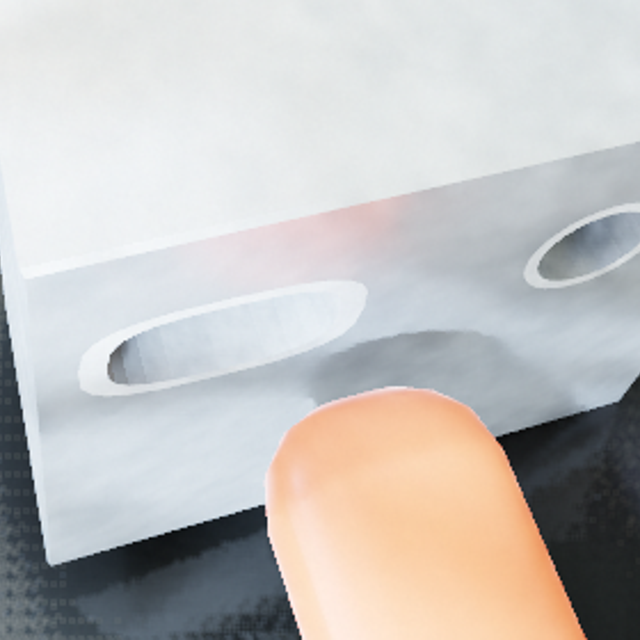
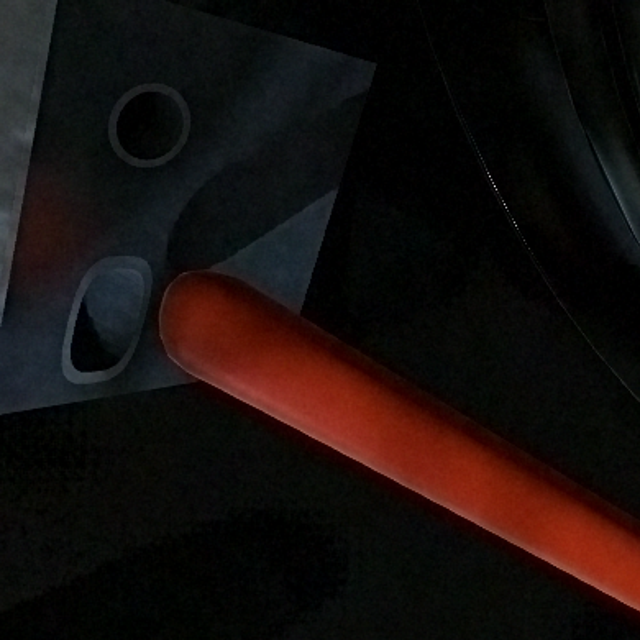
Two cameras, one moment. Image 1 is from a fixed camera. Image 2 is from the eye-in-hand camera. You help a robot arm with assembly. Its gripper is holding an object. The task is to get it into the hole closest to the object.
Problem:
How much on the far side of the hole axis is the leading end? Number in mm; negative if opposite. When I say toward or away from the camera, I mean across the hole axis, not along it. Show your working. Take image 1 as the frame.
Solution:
Image 1: leading end at (355, 406), hole at (226, 338)
Image 2: leading end at (173, 303), hole at (107, 321)
Let g be the gap along the axis, d the offset away from image 1's camera, and s the offset to the right in image 1
s ≈ 7.2 mm
In image 1 it looks 7.1 mm out along the axis: 0.92 g + 0.39 d - 0.02 s = 7.1
In image 2 it looks -7.0 mm across the axis (down is positive): -0.72 d - 0.7 s = -7.0
Solving: g = 6.7 mm, d = 2.7 mm
Answer: +2.7
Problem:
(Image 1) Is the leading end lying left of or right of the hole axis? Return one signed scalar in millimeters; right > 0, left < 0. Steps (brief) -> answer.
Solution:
Leading end at (355, 406), hole at (226, 338)
Gap along the axis ≈ 6.7 mm
Pushed straight in, it lands at (322, 320)
Its miss has a component of 97.2 px right
Scale that way ≈ 13.49 px/mm
Offset = 97.2 / 13.49 = 7.2 mm
Answer: +7.2
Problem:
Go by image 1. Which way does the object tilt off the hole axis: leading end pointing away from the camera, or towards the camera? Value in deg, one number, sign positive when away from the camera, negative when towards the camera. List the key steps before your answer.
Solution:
If it were straight, the object would be seen about 72° from end-on
It's seen about 70° from end-on
Its rear end leans 72 - 70 = 2° towards the camera, so its leading end points away from the camera
Answer: +2
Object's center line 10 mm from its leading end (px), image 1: (411, 556)
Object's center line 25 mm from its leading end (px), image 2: (346, 400)
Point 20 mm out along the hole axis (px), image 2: (252, 398)
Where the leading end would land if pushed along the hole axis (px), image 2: (123, 275)
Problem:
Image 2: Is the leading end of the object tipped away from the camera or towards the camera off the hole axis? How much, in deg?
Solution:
1 degree away
